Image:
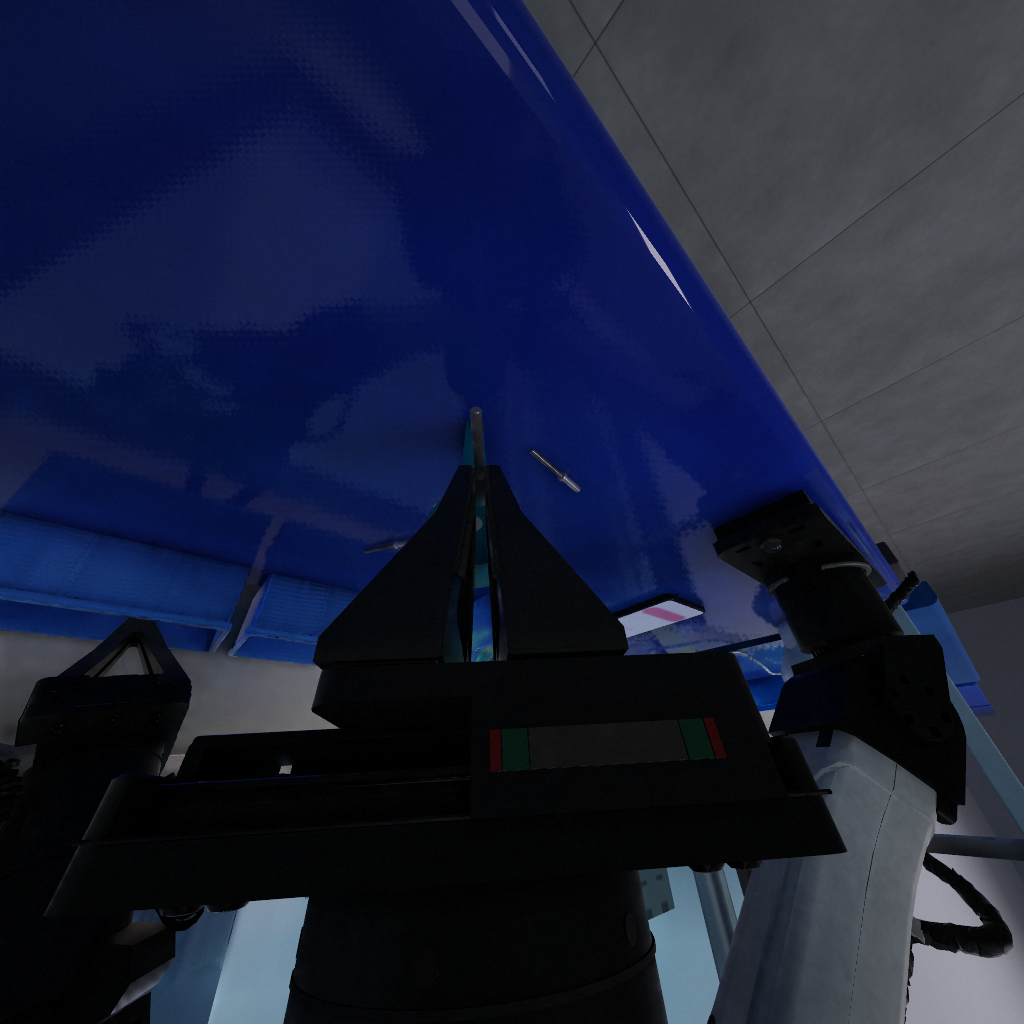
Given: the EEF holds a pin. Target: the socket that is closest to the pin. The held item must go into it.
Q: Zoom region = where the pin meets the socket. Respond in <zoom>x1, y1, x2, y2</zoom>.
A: <zoom>430, 430, 560, 560</zoom>
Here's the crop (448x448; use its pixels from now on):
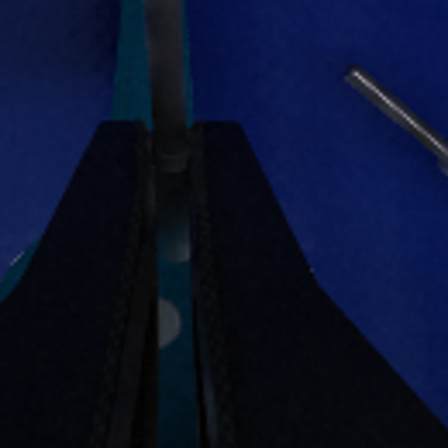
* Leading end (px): (177, 253)
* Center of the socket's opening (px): (149, 322)
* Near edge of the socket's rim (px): (150, 348)
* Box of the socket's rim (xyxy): [118, 298, 180, 348]
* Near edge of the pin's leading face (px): (178, 269)
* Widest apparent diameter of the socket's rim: 61 px
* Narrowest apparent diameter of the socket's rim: 50 px
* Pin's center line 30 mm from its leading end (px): (166, 77)
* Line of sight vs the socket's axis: 33 degrees
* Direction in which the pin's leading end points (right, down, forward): [-0.04, 0.51, 0.86]
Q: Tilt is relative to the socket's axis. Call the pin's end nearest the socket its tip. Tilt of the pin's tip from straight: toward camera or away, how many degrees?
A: Away, 4°
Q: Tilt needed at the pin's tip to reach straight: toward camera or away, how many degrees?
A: Toward, 4°
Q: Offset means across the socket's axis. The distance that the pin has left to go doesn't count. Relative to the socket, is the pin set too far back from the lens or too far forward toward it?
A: Too far forward toward the lens, 0.9 mm.
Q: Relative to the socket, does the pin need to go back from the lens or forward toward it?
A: Back from the lens, 0.9 mm.
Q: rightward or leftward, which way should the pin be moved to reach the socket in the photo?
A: leftward
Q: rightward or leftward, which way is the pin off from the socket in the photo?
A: rightward
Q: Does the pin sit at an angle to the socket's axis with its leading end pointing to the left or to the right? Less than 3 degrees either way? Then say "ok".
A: ok
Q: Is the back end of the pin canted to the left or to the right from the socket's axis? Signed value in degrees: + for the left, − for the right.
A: 1
